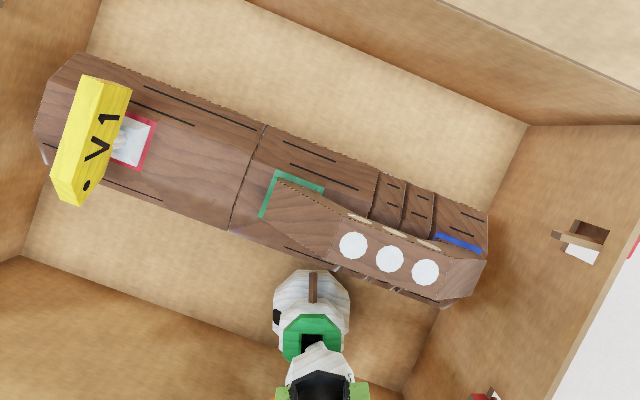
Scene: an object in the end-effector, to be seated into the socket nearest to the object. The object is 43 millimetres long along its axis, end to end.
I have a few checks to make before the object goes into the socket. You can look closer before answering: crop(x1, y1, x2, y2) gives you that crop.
crop(270, 300, 370, 400)
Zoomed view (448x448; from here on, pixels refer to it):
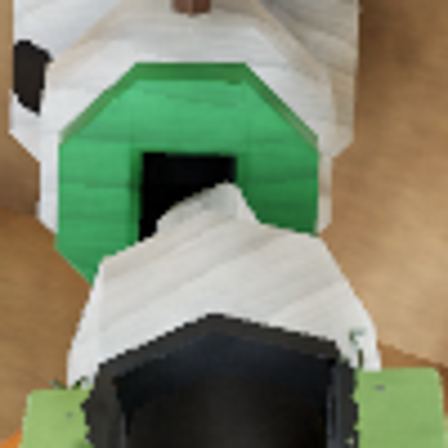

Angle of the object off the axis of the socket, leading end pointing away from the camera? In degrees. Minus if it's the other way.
-9

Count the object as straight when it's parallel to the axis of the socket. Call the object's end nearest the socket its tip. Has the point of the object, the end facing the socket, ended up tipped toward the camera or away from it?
Toward the camera

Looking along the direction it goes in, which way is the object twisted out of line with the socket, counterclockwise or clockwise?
It's twisted 30° counterclockwise out of line.

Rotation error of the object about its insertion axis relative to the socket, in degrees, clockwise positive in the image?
-30

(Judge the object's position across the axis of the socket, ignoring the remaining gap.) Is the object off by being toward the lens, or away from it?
Toward the lens, 1 mm.

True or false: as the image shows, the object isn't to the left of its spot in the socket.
True

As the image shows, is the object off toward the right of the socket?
Yes

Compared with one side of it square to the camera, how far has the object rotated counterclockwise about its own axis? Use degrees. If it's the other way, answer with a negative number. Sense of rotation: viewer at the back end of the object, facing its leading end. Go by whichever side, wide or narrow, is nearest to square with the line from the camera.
+25
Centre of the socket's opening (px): (187, 203)
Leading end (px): (214, 213)
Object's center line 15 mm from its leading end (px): (220, 323)
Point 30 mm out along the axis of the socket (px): (192, 387)
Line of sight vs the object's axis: 37 deg
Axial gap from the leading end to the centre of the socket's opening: 4 mm
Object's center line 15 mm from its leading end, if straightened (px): (219, 299)
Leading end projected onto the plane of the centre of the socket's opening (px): (213, 194)
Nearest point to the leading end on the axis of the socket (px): (188, 222)
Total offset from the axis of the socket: 3 mm
